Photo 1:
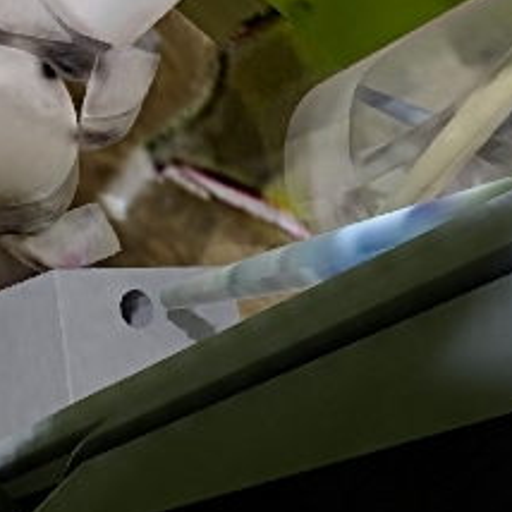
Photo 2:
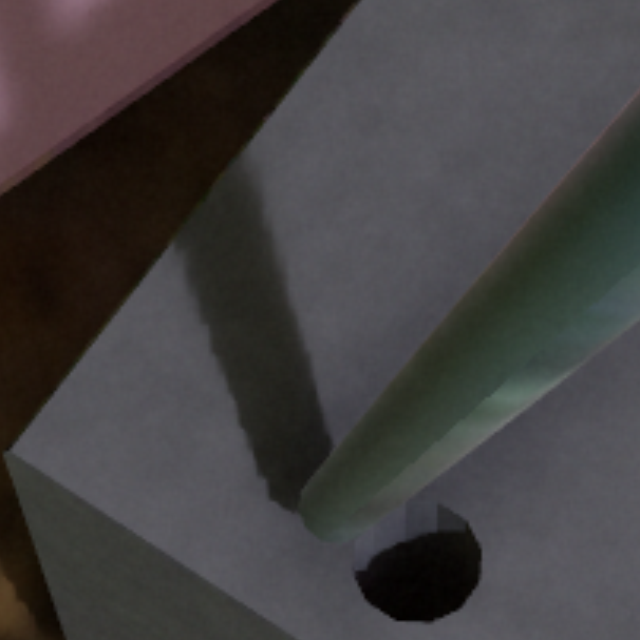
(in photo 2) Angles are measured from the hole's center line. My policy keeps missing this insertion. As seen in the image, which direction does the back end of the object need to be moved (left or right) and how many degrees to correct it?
Left, 17 degrees
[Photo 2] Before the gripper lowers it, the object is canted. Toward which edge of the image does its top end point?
Right
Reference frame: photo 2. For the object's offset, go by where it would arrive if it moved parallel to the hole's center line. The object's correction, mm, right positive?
3.9 mm
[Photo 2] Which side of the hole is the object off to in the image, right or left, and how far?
Left, 3.9 mm
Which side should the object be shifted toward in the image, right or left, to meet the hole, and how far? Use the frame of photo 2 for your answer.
Right, 3.9 mm
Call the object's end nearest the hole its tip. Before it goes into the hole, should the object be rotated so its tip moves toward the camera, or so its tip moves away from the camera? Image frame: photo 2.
It should be rotated so its tip moves toward the camera.
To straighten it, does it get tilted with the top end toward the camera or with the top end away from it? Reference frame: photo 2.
Top away
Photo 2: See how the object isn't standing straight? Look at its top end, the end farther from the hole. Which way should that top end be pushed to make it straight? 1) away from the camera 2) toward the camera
1
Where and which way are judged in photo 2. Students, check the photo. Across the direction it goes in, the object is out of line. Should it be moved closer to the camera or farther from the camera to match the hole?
Closer
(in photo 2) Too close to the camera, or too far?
Too far.
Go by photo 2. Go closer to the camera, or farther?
Closer.
